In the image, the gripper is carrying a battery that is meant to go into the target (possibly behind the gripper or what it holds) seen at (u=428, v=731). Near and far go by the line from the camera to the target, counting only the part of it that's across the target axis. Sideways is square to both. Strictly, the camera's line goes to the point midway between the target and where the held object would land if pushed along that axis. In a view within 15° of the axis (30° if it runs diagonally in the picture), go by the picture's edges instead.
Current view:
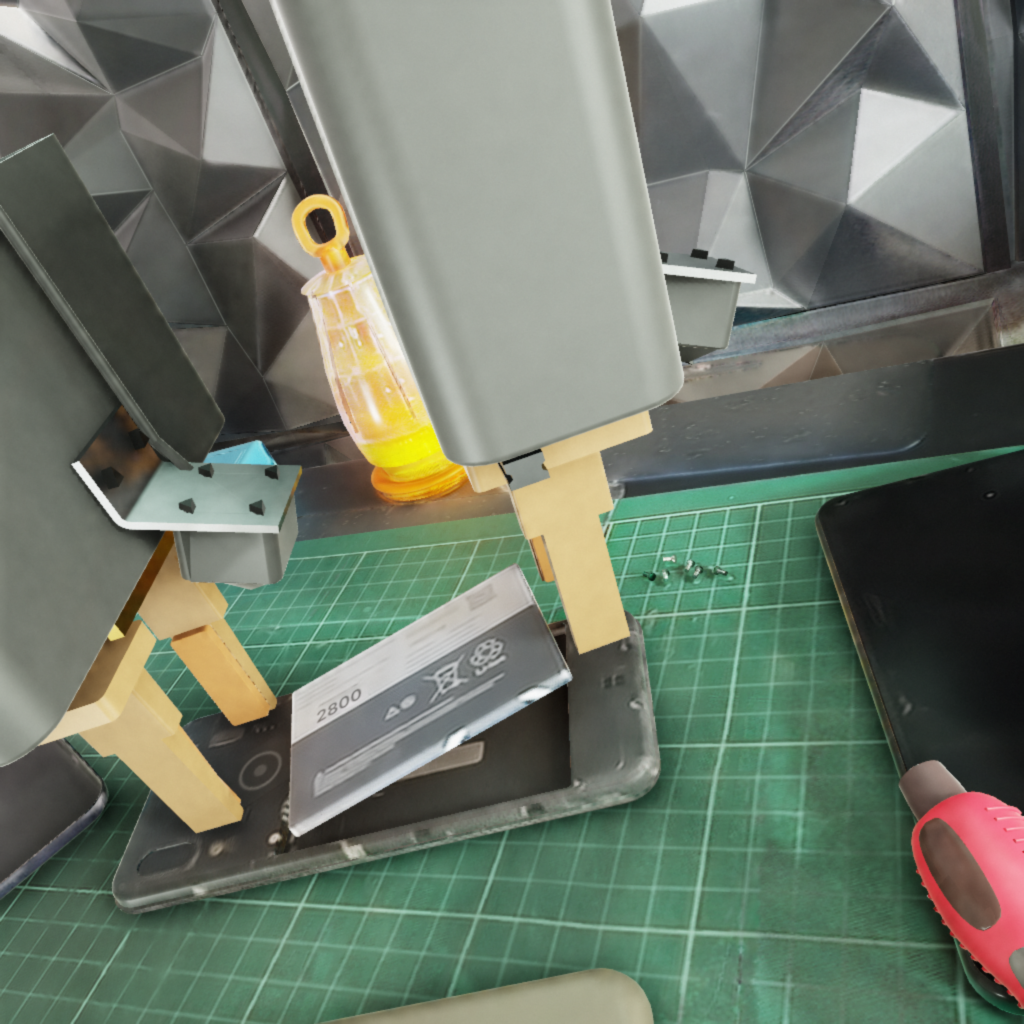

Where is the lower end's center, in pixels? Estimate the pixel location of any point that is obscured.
[421, 691]

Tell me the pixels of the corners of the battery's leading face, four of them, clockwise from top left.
[298, 701], [526, 568], [574, 680], [294, 840]

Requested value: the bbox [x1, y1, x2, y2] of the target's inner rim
[271, 621, 572, 856]

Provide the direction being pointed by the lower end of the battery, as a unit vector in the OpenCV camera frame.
[0.48, 0.77, 0.43]

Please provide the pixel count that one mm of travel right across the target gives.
3.7

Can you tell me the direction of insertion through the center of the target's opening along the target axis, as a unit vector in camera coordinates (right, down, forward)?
[0.34, 0.79, 0.50]

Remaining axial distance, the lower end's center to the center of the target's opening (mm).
16 mm

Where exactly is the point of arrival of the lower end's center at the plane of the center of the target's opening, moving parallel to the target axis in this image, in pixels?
[444, 733]

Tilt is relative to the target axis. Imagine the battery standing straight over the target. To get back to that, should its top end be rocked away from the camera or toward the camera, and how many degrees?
Toward the camera, 6 degrees.

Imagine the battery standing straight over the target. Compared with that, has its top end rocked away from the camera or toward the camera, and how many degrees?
Away from the camera, 6 degrees.

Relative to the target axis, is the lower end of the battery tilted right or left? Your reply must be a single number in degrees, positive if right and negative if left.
6

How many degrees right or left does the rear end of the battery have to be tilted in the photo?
6° right.

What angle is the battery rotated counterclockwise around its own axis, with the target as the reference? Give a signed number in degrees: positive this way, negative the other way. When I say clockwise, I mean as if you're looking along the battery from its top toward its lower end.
14

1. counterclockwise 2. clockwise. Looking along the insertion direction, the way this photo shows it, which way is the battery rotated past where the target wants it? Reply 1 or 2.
1

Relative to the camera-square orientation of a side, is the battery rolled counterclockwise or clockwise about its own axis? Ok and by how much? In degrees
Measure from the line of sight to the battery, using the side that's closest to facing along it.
15° clockwise

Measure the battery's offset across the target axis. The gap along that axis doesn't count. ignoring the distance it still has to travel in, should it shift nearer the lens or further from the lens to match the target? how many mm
further from the lens, 4 mm
